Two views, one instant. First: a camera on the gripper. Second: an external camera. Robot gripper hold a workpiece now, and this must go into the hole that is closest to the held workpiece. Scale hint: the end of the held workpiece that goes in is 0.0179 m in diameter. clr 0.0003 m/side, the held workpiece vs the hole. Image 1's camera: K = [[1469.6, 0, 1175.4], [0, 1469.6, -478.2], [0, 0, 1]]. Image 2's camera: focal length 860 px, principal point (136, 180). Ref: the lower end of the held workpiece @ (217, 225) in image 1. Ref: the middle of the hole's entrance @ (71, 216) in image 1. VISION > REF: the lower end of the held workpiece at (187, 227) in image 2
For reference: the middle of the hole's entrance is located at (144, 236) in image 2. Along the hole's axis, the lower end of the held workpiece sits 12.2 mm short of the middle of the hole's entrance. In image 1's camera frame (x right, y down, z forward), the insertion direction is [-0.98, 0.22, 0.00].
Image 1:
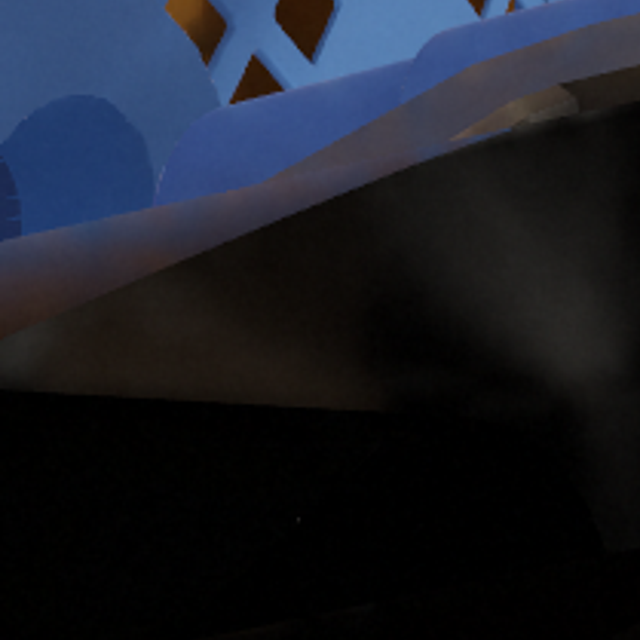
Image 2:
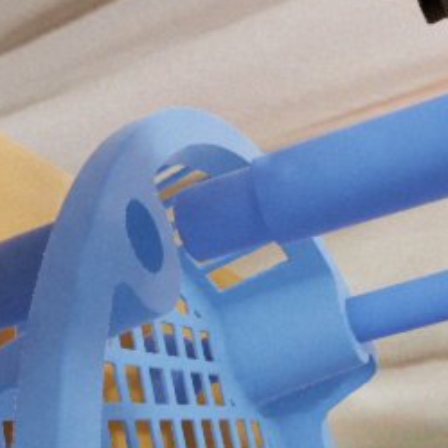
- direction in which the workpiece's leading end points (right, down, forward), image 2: [-0.89, 0.30, 0.33]

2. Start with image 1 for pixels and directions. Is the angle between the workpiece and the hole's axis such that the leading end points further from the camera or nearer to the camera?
nearer

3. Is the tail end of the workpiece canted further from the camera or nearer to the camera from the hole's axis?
further
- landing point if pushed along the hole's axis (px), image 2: (142, 242)
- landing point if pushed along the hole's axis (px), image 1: (71, 257)
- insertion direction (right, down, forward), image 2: [-0.87, 0.32, 0.37]
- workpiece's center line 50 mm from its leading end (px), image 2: (398, 161)
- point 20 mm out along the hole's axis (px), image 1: (309, 163)
